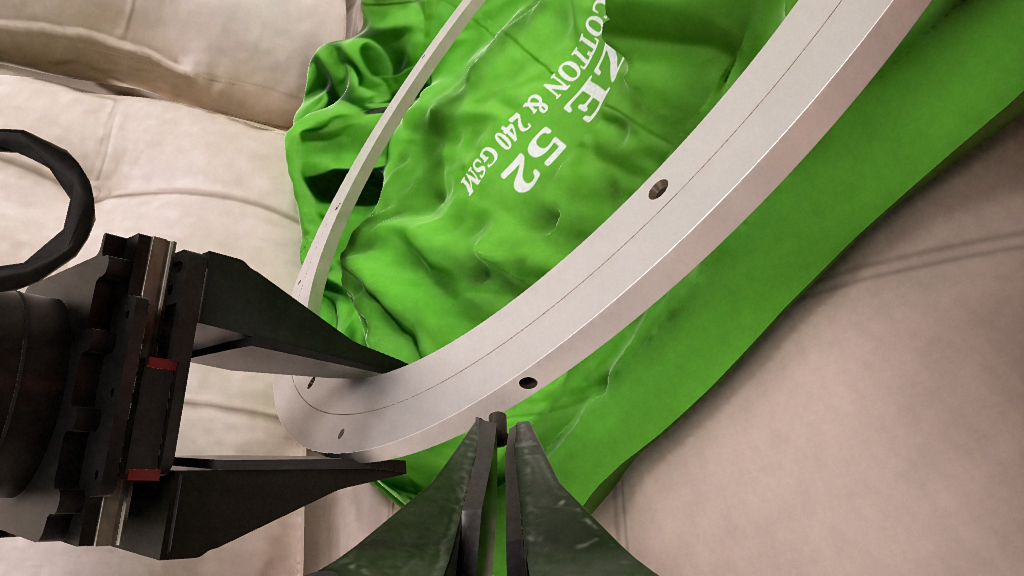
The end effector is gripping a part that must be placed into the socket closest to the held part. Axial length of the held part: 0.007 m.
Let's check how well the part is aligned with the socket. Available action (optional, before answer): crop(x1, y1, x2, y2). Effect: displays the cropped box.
crop(440, 330, 570, 460)
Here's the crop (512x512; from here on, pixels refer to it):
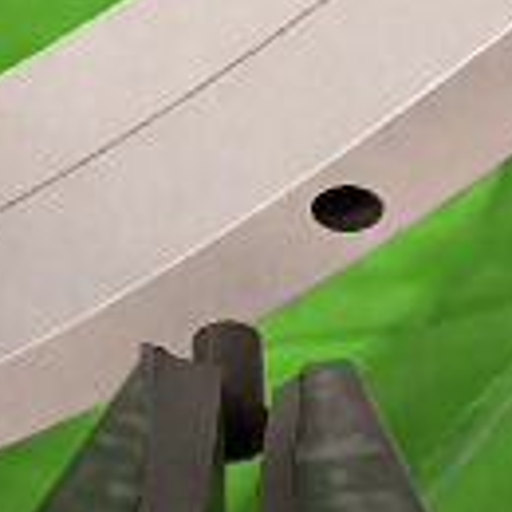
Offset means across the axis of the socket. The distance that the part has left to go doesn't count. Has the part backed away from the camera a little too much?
Yes
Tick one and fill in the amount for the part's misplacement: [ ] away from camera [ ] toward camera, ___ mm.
Away from camera, 1 mm
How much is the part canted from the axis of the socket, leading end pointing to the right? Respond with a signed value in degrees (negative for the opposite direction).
-4
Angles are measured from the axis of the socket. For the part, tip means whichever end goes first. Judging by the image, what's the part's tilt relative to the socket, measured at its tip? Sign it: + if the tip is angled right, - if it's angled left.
-4°
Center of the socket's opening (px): (347, 209)
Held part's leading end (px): (227, 342)
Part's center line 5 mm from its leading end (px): (229, 413)
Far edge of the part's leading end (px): (227, 364)
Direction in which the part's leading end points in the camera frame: [-0.04, -0.66, 0.75]
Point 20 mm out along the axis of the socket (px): (346, 491)
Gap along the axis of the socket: 9 mm
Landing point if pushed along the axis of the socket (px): (232, 220)
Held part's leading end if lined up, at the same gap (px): (347, 331)
